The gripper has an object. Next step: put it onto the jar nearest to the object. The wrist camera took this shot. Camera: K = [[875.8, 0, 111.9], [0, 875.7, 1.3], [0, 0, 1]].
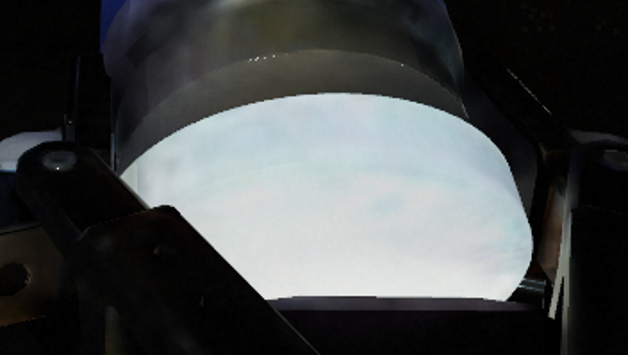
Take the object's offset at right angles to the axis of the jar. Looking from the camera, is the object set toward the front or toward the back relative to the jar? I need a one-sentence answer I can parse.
It is set toward the back.

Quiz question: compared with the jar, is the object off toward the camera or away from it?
Away from it

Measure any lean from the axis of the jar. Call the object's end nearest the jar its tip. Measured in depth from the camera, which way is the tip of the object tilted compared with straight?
Toward the camera
